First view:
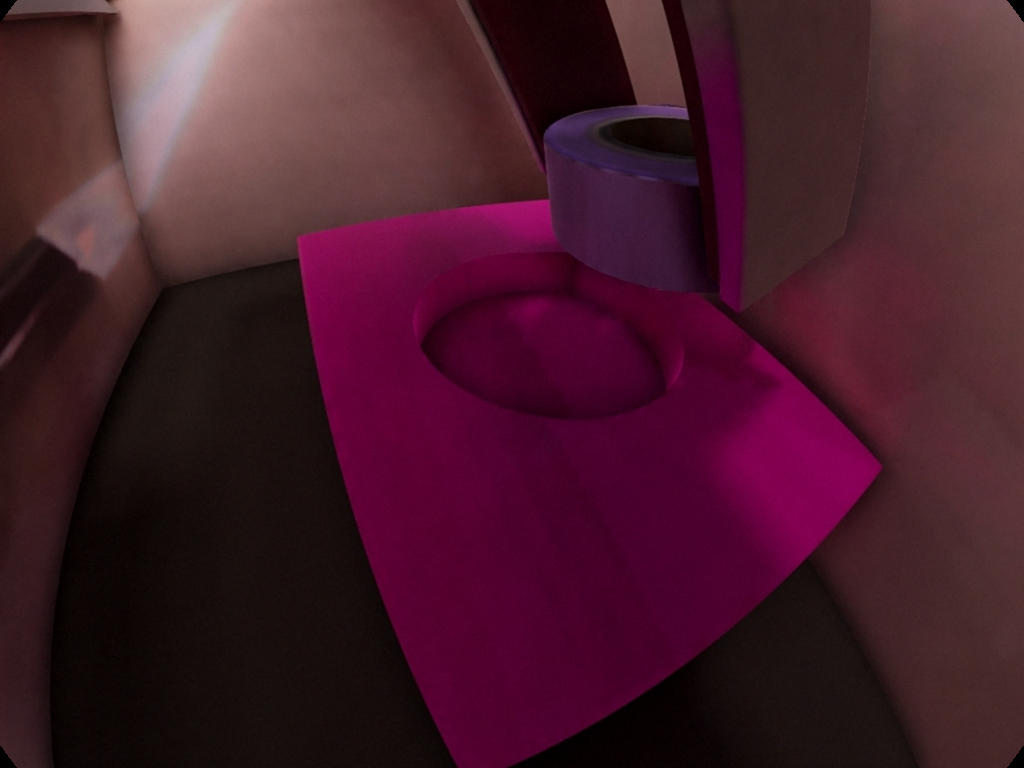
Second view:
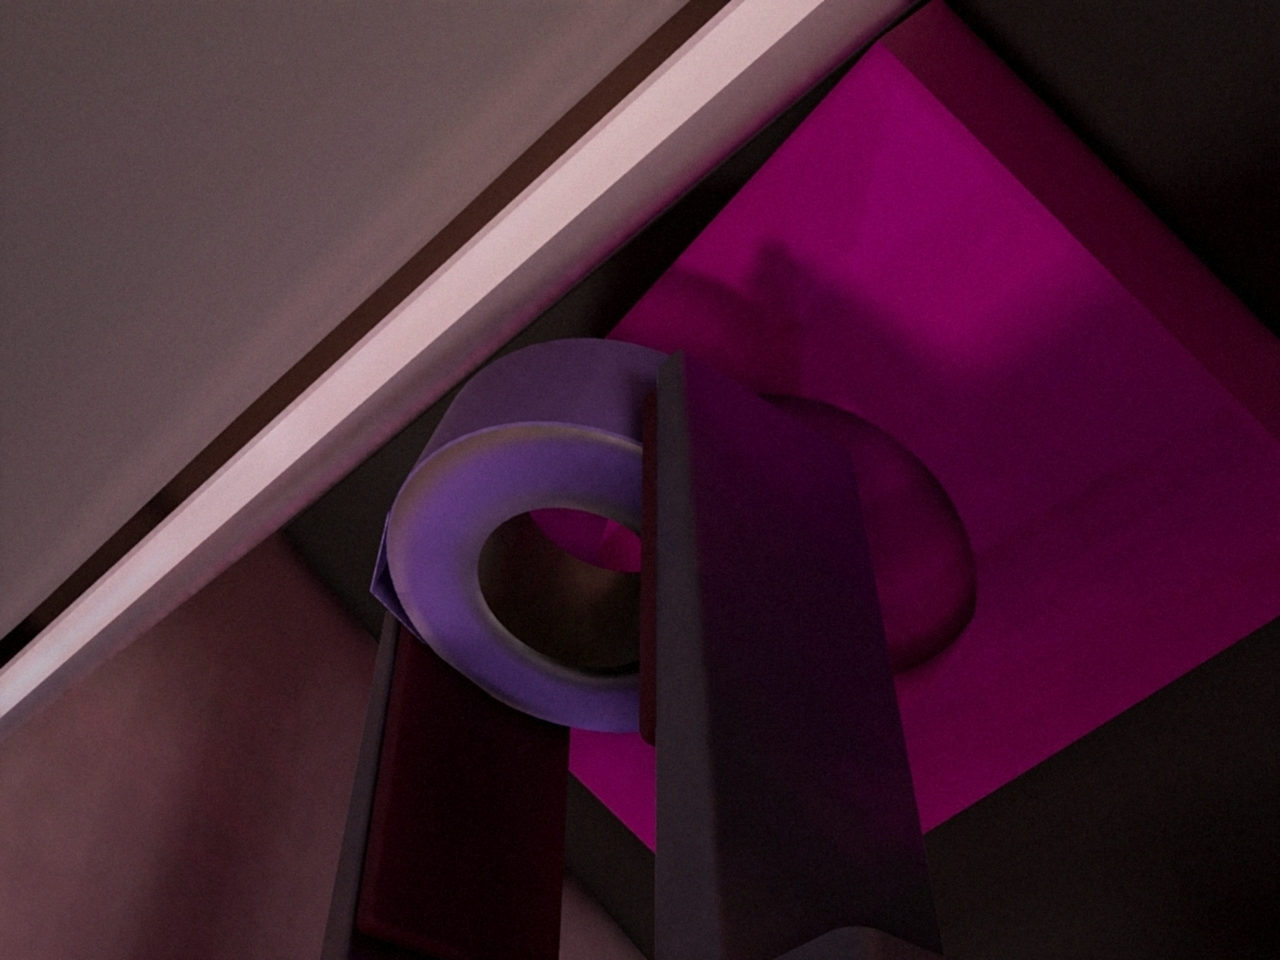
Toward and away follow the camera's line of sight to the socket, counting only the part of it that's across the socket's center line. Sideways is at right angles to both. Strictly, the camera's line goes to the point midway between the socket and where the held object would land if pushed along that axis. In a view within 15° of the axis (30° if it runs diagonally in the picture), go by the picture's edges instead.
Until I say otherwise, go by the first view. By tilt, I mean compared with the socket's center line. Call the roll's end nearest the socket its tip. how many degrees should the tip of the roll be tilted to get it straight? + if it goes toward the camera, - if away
+8°
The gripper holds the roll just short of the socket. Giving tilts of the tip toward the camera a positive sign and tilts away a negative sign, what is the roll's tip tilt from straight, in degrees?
-8°
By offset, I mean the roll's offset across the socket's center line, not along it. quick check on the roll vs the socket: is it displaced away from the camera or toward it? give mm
away from the camera, 15.0 mm
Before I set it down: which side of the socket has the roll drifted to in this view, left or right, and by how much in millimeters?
Right, 16.7 millimeters
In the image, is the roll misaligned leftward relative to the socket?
No
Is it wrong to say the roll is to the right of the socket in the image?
No
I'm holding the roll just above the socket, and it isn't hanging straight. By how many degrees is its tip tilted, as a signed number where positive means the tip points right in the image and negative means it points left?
10°
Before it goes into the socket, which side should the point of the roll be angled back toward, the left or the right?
It should be angled back toward the left.
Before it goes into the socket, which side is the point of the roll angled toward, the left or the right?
It's angled toward the right.
